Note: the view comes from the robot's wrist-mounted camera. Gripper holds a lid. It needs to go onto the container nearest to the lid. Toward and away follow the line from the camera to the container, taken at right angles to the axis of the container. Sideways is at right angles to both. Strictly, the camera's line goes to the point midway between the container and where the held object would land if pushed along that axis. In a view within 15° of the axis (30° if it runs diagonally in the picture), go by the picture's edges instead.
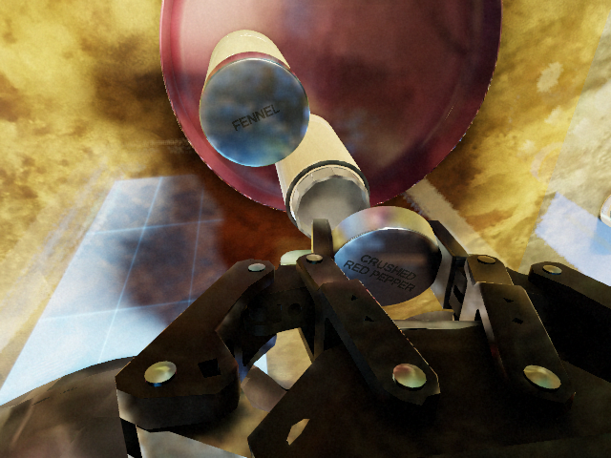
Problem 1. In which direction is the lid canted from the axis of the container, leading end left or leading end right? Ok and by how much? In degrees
right, 11°

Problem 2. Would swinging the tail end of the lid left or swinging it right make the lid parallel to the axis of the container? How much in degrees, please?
right, 11°

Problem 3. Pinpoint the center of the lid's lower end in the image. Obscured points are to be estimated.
[379, 248]

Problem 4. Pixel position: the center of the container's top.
[332, 210]

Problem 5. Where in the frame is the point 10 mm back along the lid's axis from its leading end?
[383, 266]

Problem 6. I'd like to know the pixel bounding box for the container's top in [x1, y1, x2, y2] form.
[294, 175, 370, 242]

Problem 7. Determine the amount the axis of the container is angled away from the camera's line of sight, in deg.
33°

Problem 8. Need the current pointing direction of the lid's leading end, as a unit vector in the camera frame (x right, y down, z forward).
[-0.01, -0.65, 0.76]

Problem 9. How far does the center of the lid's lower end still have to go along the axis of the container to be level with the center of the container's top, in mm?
36.1 mm

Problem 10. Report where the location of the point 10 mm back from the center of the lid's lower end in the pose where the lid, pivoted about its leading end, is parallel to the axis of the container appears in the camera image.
[387, 263]

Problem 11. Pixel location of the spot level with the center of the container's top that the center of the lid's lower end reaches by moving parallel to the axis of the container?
[355, 205]
